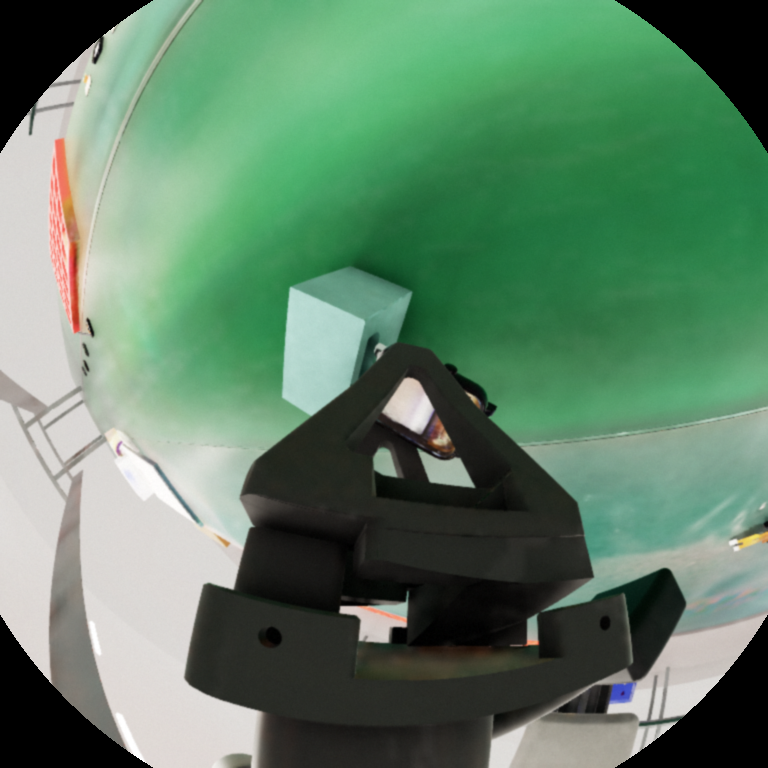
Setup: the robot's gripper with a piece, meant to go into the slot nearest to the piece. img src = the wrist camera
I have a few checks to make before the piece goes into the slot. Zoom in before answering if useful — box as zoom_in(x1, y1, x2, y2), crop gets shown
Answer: zoom_in(310, 280, 490, 460)
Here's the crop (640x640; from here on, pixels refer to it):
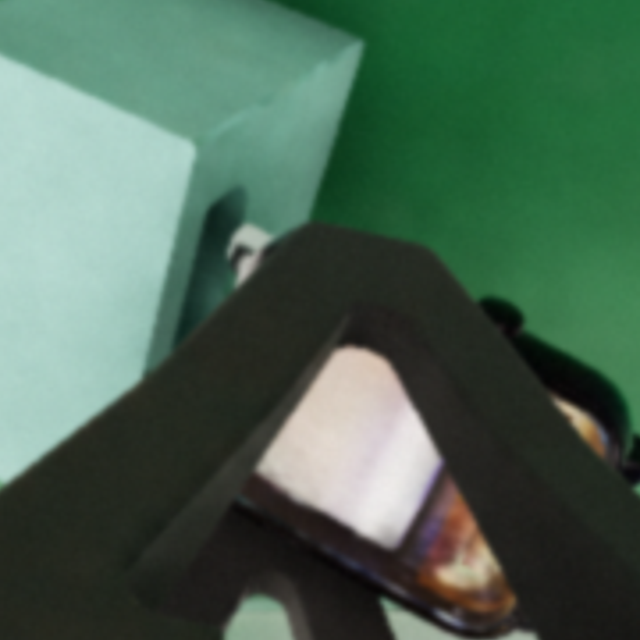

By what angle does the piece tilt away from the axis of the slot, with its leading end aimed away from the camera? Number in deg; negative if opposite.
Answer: 0

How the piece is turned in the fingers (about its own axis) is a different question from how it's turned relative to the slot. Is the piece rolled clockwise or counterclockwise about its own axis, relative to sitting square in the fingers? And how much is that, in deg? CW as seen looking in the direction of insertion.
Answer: Clockwise, 9 degrees
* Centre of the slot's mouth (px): [196, 325]
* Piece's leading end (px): [204, 329]
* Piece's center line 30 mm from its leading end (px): [431, 454]
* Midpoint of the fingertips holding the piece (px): [318, 374]
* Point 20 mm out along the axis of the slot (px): [340, 401]
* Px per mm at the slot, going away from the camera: 2.4
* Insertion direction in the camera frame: [-0.86, -0.46, 0.22]
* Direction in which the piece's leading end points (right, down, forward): [-0.85, -0.47, 0.23]
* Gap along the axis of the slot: 0.26 cm
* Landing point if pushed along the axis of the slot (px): [185, 319]
